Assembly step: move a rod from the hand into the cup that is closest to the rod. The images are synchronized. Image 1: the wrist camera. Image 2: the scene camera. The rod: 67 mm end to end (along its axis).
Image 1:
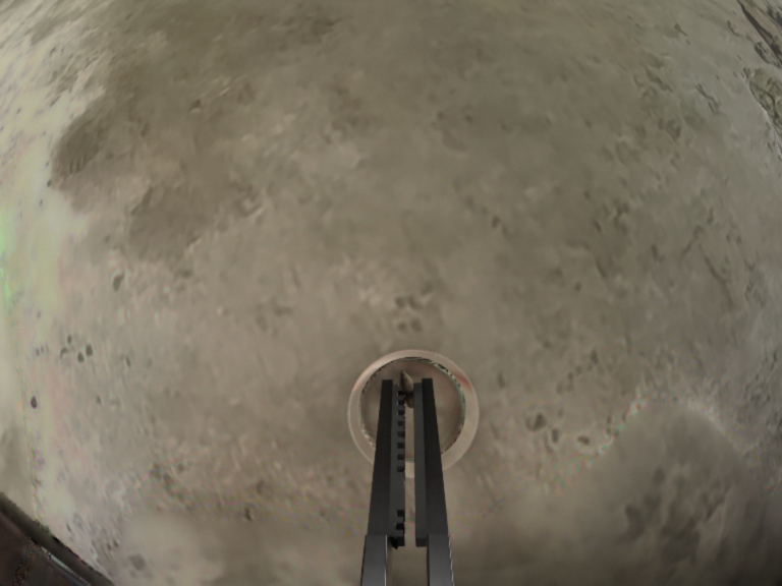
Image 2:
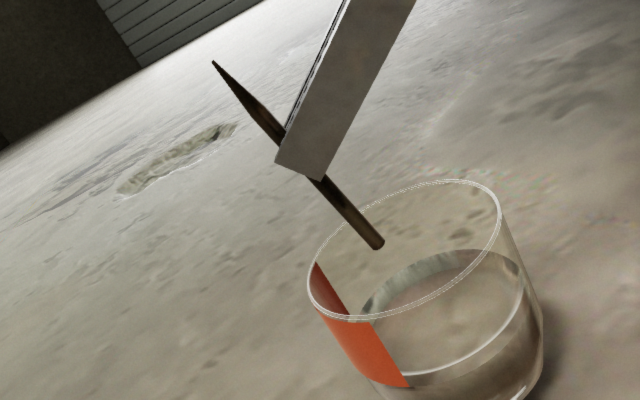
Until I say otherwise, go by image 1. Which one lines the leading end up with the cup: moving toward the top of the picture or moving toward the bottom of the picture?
down
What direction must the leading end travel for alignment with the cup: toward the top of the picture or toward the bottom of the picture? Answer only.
down
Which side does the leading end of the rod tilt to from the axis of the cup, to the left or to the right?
right
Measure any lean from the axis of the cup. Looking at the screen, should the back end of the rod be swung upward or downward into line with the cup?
downward
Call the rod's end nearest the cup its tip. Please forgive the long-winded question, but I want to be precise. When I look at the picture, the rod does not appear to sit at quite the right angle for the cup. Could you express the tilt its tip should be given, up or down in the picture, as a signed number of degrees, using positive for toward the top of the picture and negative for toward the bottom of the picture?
+10.4°
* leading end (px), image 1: [411, 403]
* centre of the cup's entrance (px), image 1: [413, 414]
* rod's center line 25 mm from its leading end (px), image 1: [409, 394]
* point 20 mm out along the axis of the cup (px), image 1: [414, 418]
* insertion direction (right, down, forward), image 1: [0.03, 0.23, 0.97]
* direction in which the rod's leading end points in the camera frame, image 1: [0.09, 0.41, 0.91]
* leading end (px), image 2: [379, 245]
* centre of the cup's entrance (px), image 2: [397, 240]
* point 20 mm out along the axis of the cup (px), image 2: [365, 183]
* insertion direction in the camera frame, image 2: [0.47, 0.79, 0.39]
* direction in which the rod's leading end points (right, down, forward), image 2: [0.63, 0.68, 0.38]
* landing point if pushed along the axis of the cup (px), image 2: [381, 248]
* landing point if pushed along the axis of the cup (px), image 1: [411, 403]
